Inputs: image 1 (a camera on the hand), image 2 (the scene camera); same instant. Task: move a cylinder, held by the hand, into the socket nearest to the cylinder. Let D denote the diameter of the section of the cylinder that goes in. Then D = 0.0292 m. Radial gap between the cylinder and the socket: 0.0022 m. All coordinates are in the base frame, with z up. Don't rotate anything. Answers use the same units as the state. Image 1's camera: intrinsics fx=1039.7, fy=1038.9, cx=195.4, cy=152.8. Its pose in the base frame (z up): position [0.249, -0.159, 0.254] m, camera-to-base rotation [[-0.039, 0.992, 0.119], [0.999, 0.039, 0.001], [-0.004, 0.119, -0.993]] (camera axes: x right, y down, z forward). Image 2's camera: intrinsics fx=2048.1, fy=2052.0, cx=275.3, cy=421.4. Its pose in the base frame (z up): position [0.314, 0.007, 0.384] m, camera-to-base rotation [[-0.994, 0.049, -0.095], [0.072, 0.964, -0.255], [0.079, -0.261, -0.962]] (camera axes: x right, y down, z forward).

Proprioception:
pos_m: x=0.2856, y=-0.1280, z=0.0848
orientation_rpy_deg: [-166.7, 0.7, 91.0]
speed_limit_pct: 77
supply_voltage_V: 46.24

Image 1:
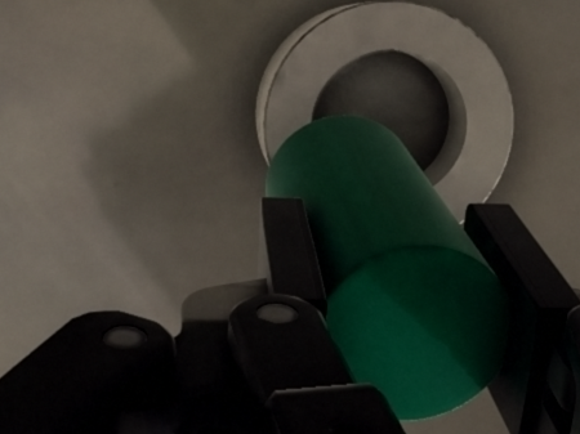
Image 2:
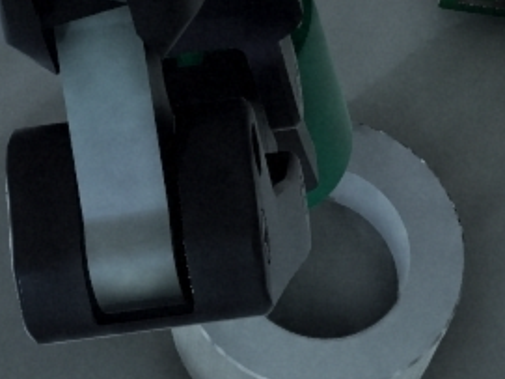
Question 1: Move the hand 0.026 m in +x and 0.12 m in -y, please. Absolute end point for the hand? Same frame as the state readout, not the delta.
x=0.3116, y=-0.2480, z=0.0848
